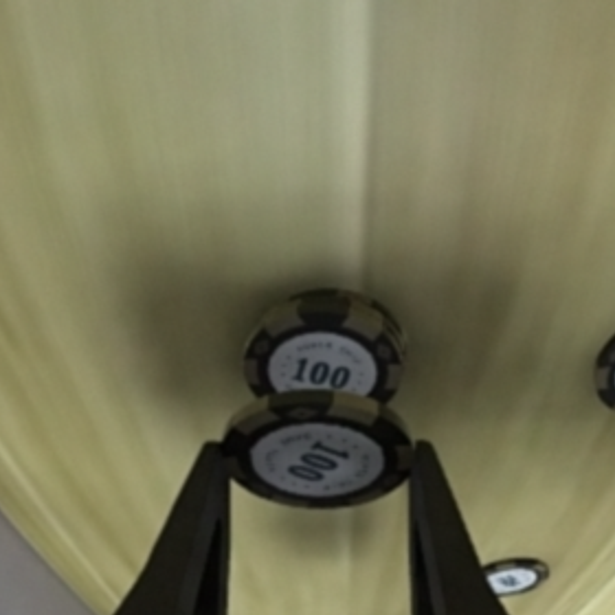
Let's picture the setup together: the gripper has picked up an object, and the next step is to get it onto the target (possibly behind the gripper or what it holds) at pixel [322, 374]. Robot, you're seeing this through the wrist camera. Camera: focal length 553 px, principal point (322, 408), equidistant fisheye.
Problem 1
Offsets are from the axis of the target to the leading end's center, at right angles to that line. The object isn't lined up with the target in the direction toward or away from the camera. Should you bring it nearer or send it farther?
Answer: Farther
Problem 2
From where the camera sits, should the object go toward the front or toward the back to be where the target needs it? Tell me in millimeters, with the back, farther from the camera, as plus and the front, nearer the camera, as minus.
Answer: +6 mm
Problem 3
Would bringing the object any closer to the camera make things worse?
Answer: Yes
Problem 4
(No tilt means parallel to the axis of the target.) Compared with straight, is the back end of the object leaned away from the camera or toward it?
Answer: Away from the camera
